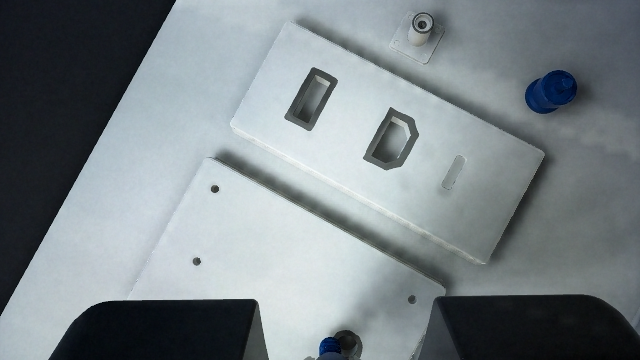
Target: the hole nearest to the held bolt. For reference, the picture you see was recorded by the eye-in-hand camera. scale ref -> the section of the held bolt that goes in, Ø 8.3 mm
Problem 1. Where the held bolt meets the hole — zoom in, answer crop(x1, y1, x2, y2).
crop(280, 260, 380, 360)
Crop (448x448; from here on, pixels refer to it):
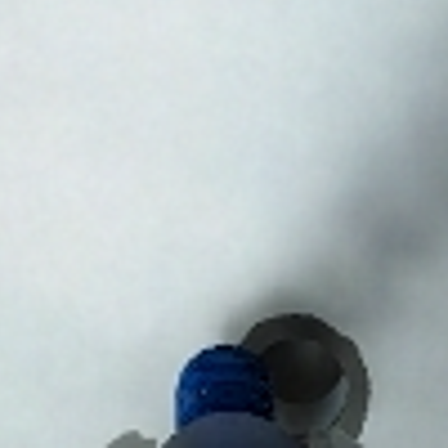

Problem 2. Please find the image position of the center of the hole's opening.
(297, 389)

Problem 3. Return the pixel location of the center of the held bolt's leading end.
(224, 389)

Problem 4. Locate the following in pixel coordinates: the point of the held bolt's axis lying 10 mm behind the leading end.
(227, 438)

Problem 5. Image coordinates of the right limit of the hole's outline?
(347, 394)

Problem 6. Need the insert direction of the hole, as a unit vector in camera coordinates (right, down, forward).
[0.07, 0.05, 1.00]

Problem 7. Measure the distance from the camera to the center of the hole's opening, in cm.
19.1 cm

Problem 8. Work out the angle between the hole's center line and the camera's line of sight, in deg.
17 deg

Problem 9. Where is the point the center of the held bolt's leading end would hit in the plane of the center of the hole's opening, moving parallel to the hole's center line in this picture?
(227, 374)

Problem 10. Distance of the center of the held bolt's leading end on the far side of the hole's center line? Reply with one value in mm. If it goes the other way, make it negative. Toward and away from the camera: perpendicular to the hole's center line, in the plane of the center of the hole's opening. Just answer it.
-1

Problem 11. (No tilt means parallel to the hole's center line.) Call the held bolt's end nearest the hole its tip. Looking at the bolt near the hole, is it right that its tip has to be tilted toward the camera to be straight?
No

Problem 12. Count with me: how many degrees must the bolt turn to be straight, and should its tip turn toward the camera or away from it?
4 degrees, away from the camera.
